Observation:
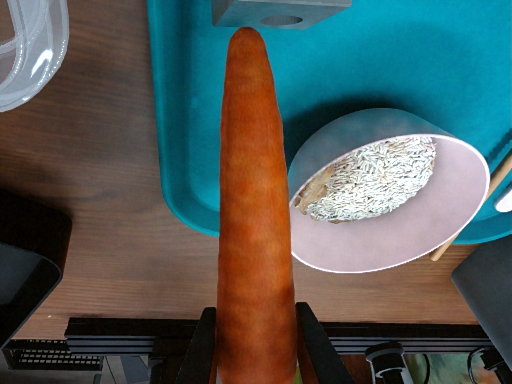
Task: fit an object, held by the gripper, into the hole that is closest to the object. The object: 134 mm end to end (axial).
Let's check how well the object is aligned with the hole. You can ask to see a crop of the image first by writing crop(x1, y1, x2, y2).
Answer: crop(130, 0, 340, 210)
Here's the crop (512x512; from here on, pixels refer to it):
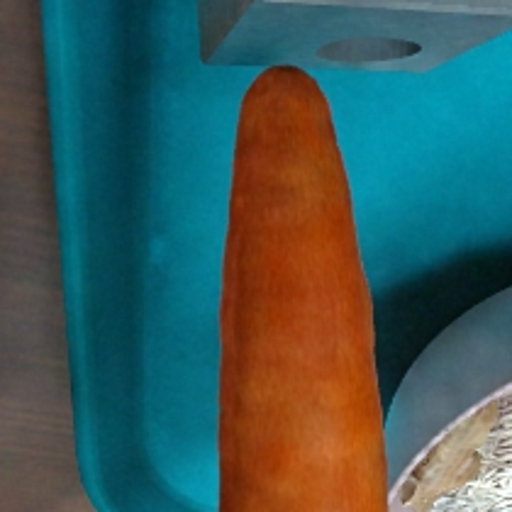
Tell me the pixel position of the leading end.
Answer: (283, 62)
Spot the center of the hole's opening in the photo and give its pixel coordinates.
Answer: (368, 50)
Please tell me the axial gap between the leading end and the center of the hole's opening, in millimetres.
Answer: 3.8
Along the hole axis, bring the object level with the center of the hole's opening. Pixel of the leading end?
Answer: (282, 24)
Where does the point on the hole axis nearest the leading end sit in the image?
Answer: (368, 83)
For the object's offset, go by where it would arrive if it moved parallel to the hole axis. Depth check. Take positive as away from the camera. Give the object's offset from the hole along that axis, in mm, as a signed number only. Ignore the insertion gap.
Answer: -13.6
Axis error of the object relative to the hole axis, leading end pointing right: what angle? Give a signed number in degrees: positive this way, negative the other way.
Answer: 0.2
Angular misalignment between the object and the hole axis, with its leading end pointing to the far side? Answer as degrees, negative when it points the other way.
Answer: 0.3
